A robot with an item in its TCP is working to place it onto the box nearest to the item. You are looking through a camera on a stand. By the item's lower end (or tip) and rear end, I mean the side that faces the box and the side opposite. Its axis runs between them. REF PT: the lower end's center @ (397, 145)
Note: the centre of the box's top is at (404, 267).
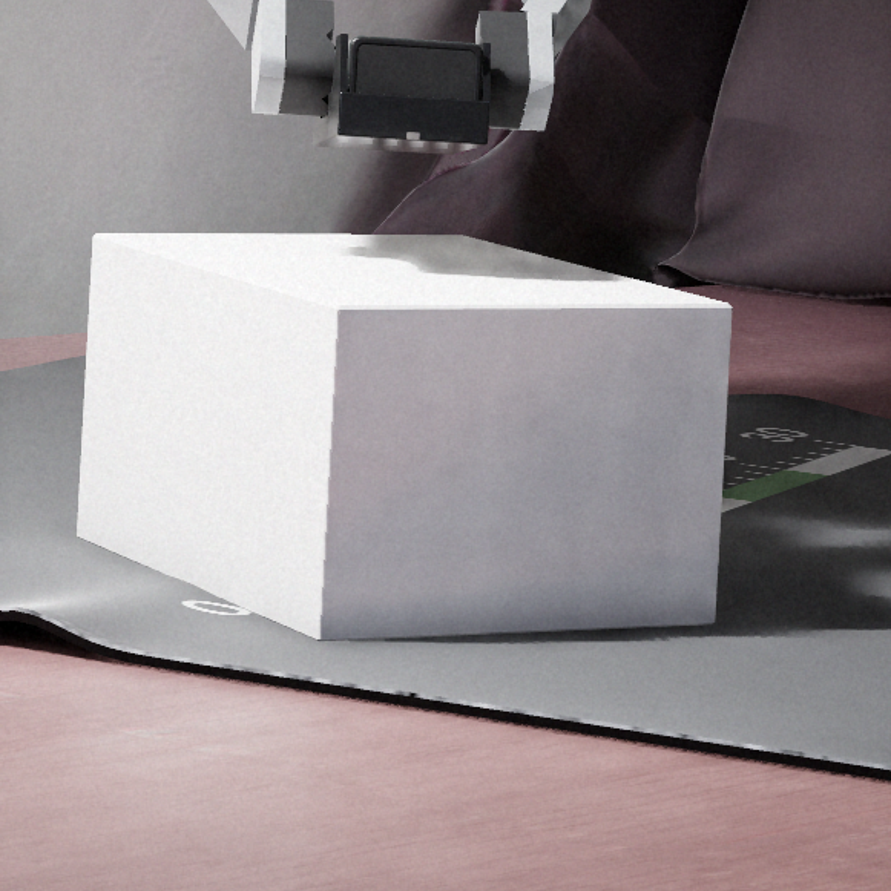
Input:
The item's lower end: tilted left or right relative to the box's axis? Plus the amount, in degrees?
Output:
1 degree right
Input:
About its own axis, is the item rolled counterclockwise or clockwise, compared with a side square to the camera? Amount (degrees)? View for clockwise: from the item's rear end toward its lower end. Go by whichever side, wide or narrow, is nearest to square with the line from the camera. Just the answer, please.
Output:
6 degrees counterclockwise
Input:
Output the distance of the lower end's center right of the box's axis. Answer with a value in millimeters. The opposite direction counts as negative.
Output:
-2.9
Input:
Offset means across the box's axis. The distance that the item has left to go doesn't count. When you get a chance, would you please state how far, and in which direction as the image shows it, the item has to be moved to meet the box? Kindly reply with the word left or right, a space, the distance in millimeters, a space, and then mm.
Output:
right 2.9 mm
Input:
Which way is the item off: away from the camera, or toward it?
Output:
away
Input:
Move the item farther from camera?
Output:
No
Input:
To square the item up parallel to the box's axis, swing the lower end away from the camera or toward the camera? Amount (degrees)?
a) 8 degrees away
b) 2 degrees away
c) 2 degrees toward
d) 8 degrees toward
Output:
a
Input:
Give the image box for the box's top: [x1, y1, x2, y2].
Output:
[90, 231, 735, 305]
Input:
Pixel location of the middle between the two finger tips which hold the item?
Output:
(403, 109)
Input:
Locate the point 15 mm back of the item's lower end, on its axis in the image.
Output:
(401, 69)
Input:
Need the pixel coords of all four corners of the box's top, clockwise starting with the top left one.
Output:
(90, 231), (463, 234), (735, 304), (336, 305)
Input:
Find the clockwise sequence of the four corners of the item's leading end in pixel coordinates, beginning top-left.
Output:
(312, 146), (337, 135), (487, 144), (454, 154)
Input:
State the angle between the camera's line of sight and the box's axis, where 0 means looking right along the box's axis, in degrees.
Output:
83
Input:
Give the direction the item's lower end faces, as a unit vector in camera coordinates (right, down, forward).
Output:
[-0.05, 1.00, 0.00]
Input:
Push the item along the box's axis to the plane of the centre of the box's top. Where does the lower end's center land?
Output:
(390, 260)
